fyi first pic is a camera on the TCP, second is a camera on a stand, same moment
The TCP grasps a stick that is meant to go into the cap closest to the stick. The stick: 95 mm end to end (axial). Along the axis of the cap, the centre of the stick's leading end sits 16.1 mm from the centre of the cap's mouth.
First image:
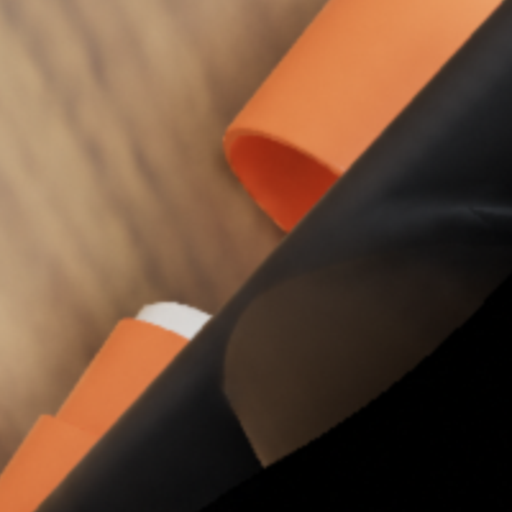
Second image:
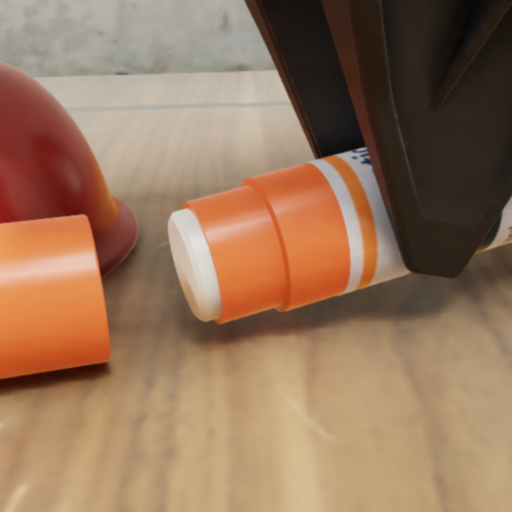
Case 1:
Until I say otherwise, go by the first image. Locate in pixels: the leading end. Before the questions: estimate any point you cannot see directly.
[230, 357]
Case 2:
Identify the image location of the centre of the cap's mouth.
[323, 216]
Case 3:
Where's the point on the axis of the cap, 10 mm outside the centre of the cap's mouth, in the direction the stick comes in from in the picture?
[256, 297]
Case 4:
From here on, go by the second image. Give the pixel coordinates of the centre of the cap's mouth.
[97, 288]
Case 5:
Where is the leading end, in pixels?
[183, 269]
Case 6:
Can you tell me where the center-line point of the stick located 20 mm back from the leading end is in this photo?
[283, 240]
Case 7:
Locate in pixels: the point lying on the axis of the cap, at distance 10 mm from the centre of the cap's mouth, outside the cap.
[153, 281]
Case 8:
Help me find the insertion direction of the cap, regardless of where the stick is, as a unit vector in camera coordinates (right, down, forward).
[-0.95, 0.16, -0.26]
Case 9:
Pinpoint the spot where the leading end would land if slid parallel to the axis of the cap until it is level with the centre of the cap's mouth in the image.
[95, 280]
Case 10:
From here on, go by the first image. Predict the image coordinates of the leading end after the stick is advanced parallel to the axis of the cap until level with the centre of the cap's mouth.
[337, 228]
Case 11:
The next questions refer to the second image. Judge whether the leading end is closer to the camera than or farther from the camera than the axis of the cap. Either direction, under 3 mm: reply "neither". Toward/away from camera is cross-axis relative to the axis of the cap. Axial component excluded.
neither
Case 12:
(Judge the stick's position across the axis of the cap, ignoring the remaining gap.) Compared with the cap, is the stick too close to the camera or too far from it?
Too far
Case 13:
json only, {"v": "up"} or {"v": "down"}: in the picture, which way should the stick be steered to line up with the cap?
{"v": "down"}
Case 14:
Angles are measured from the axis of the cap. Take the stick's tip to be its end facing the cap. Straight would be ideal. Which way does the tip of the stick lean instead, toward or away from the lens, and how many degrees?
Away from the lens, 1.8°
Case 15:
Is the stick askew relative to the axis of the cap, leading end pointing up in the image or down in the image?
down
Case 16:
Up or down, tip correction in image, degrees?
Up 8.2°
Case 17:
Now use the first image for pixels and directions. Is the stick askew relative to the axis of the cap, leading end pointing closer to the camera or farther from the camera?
farther
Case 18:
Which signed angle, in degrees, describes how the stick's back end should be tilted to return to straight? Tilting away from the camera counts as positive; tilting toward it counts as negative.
+6.4°
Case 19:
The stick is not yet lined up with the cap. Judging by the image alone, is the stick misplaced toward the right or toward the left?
Toward the right
